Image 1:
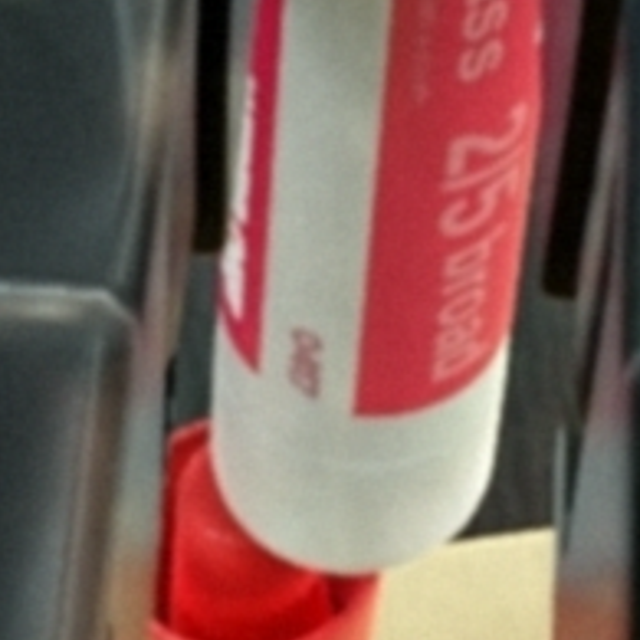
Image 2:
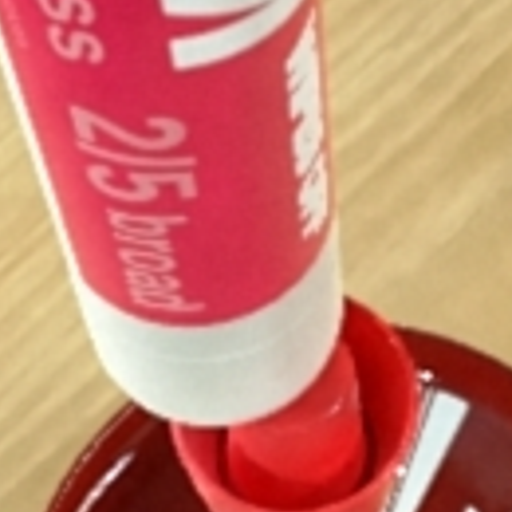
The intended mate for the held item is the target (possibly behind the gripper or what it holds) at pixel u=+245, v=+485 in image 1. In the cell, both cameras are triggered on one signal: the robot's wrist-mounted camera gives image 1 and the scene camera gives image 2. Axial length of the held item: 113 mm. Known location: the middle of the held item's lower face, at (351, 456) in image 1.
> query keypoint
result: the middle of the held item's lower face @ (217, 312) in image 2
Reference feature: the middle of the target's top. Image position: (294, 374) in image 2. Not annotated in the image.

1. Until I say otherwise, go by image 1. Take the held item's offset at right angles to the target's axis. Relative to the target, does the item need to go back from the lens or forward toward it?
Forward toward the lens, 0.9 mm.
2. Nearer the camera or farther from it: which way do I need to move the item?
Nearer the camera.
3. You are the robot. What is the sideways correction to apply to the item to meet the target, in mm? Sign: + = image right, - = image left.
-6.9 mm
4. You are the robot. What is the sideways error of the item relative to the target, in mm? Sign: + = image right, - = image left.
+6.9 mm
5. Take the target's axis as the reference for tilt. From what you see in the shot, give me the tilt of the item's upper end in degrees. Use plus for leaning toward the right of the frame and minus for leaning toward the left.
3°
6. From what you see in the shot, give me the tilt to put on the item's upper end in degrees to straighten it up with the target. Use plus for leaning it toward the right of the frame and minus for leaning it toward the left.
-3°
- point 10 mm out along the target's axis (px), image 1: (241, 393)
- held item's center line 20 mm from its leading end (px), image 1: (368, 269)
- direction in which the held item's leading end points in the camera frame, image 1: [-0.10, 0.71, 0.69]
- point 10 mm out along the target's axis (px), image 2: (290, 324)
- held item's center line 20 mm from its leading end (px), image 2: (191, 180)
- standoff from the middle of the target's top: 0.16 cm
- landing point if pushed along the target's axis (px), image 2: (218, 320)
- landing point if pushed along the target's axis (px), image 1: (351, 470)
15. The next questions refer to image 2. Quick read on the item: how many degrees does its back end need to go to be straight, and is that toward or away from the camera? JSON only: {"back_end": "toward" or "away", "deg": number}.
{"back_end": "toward", "deg": 3}
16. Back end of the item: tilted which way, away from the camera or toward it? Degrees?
Away from the camera, 3°
